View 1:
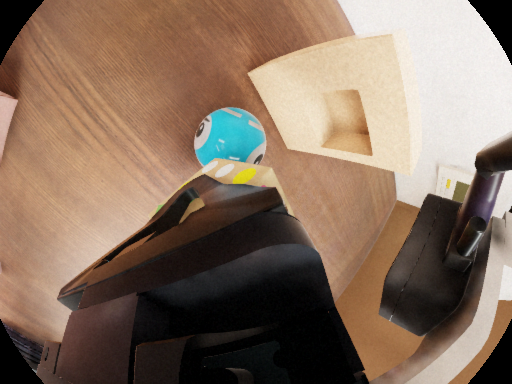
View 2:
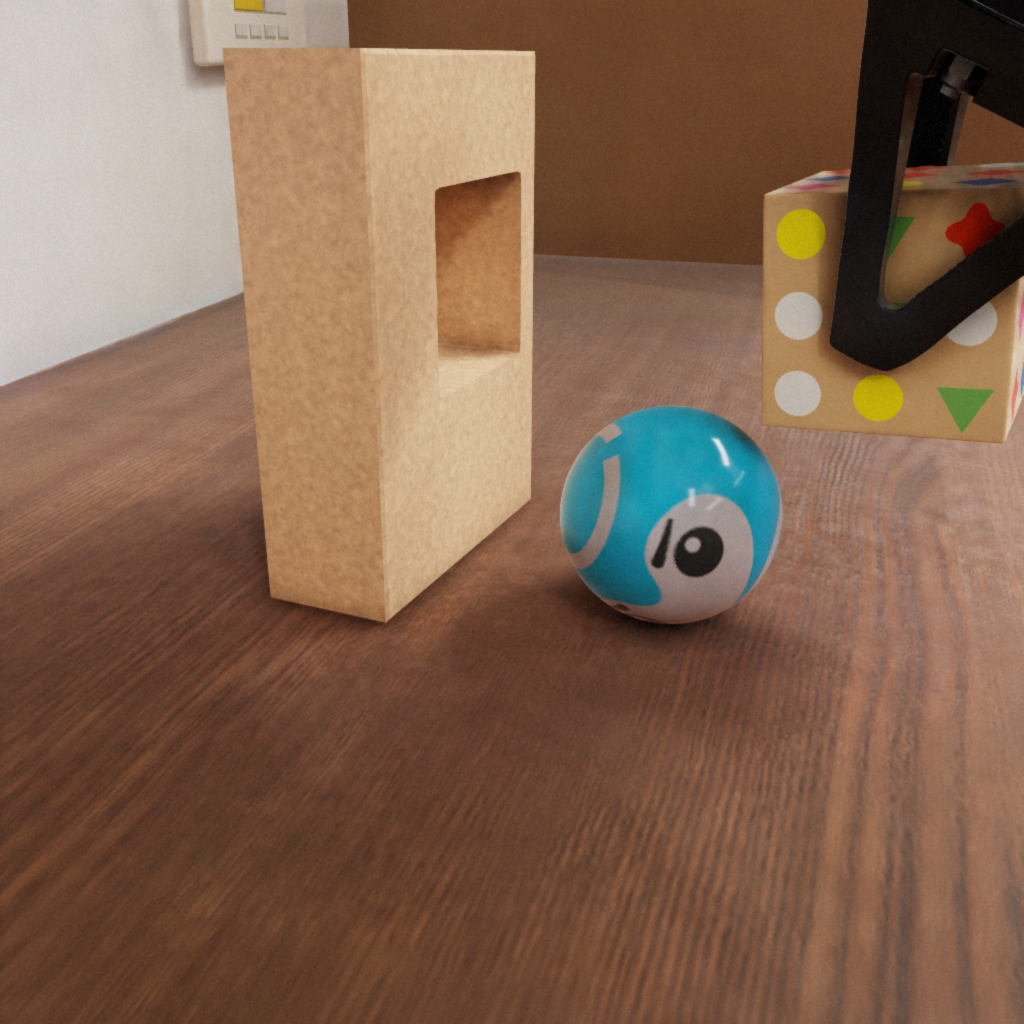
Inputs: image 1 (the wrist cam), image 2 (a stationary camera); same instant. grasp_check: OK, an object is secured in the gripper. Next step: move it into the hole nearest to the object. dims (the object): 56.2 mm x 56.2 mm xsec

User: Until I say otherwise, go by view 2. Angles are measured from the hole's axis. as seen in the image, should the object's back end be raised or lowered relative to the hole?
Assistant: it should be lowered.
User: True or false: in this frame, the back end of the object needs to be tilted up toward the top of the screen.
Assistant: False
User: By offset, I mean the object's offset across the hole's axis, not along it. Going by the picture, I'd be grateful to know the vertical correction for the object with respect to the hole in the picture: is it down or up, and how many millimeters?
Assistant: Down, 3.4 mm
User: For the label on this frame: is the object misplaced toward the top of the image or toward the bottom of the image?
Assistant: Top
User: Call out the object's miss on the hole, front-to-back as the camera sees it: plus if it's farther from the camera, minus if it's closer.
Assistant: -4.1 mm
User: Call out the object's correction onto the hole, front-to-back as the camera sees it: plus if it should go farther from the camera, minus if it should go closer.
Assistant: +4.1 mm
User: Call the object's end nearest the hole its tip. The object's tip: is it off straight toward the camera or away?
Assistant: Away, by 5.1°.
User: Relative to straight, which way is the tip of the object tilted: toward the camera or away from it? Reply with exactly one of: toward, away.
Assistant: away
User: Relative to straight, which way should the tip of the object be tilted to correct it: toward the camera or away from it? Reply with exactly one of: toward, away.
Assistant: toward
